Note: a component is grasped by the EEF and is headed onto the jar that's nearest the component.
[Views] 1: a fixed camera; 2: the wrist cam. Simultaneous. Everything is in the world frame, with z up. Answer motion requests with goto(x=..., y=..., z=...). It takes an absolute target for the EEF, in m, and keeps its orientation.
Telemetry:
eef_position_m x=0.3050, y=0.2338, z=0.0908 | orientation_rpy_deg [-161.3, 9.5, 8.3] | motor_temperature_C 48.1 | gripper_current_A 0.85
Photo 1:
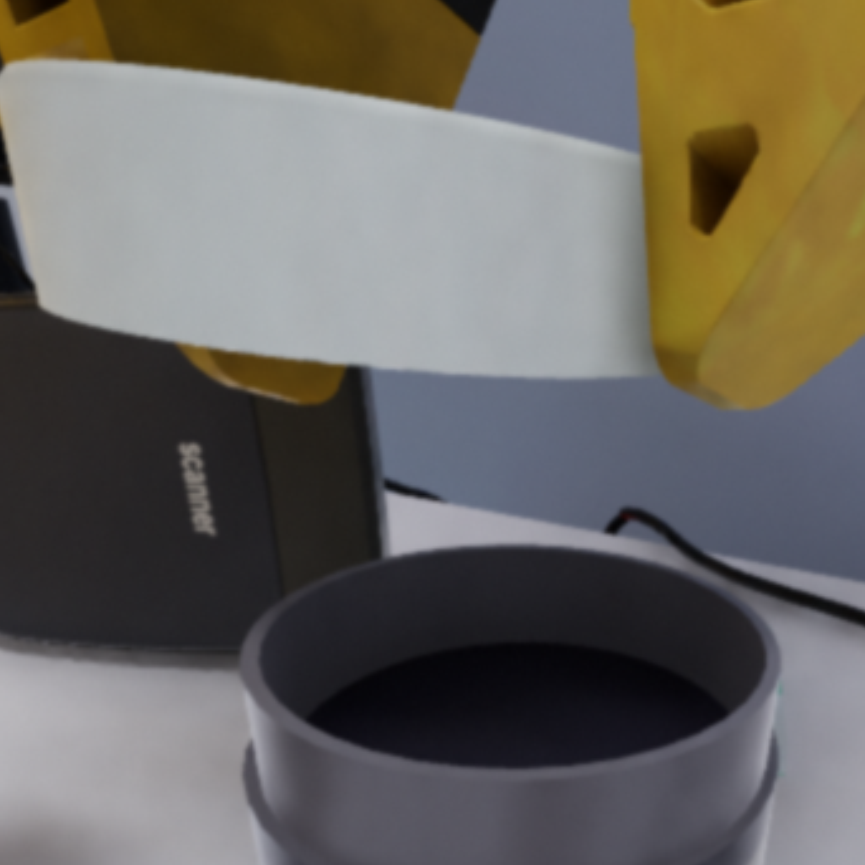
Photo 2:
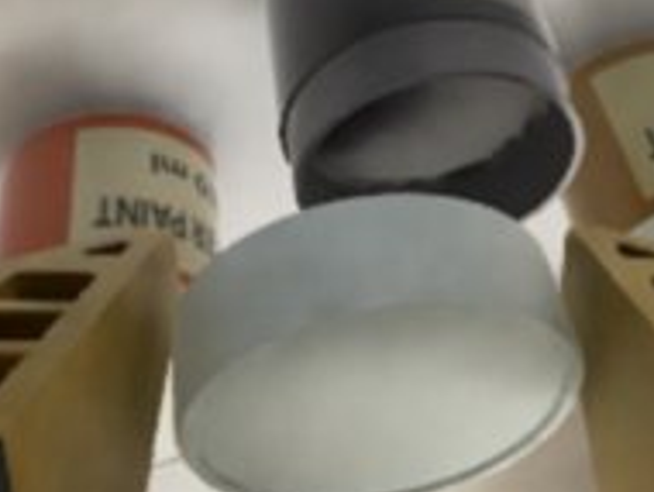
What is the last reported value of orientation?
[-161.3, 9.5, 8.3]
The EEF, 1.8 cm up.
goto(x=0.3050, y=0.2338, z=0.1088)
